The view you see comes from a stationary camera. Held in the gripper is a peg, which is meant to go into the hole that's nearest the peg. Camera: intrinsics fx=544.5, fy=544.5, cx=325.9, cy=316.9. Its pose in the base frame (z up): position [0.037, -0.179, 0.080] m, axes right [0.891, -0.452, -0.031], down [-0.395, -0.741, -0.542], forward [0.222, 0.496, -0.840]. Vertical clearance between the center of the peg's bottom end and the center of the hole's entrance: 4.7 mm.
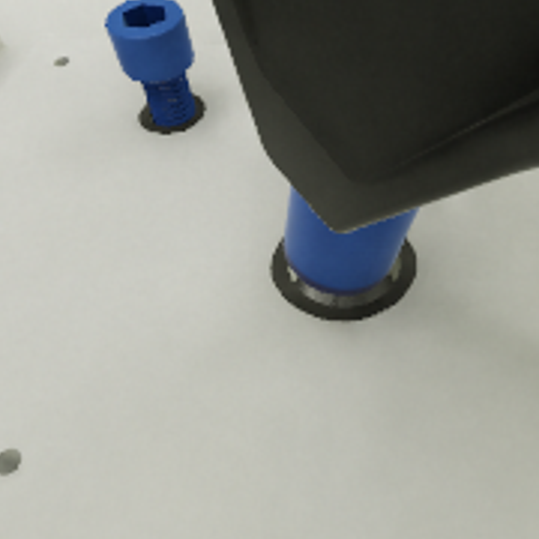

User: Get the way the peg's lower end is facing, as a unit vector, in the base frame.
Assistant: [-0.09, 0.19, -0.98]
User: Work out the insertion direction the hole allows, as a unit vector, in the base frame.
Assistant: [0.00, 0.00, -1.00]
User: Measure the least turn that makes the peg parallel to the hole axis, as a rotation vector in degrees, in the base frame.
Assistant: [-11, -5, 0]
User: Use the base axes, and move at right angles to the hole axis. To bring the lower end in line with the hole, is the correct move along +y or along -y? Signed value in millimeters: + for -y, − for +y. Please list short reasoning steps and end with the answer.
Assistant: Move right ≈ 0.8 mm, along [0.89, -0.46, 0.00]
Move to the far side ≈ 1.5 mm, along [0.46, 0.89, 0.00]
y: 0.8 × -0.46 + 1.5 × 0.89 = 1.0 mm
So: -1.0
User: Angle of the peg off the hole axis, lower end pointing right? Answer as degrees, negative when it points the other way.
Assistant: -10
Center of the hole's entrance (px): (344, 260)
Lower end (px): (338, 248)
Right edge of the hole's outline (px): (400, 259)
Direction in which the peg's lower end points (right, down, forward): [-0.14, 0.43, 0.89]
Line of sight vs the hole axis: 39°
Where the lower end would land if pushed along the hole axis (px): (339, 268)
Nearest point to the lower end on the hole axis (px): (344, 240)
